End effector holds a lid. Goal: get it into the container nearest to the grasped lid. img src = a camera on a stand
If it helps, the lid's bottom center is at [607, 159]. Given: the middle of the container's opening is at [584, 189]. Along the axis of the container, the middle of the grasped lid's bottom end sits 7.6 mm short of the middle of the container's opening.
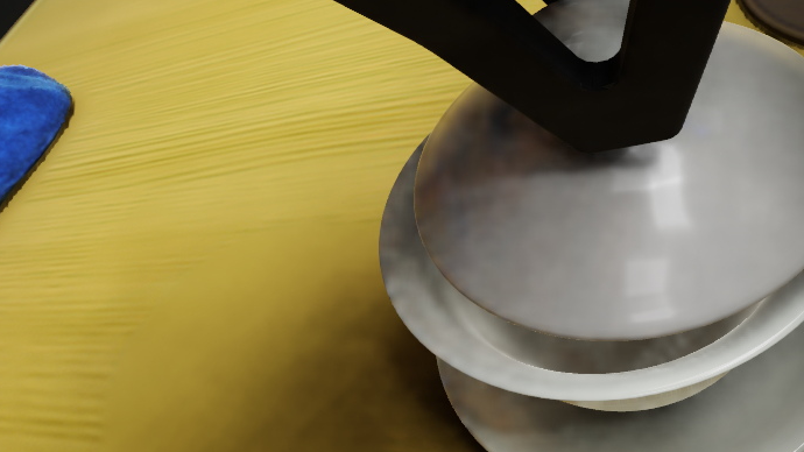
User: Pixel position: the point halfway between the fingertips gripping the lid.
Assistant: [627, 81]

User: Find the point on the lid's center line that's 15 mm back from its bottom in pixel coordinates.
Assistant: [595, 103]

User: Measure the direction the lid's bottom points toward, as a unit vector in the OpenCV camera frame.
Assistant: [0.40, 0.58, 0.71]

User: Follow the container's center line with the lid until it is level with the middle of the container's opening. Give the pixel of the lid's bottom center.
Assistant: [613, 186]

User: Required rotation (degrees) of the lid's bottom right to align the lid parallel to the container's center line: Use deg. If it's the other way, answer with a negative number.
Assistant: 1

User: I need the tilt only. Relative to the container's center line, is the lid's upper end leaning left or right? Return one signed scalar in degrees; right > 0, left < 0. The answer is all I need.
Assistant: 1

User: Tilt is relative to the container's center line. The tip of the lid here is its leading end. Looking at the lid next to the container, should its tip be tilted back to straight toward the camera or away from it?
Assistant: Its tip should be tilted back toward the camera.

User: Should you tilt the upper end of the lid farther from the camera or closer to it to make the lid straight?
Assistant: farther
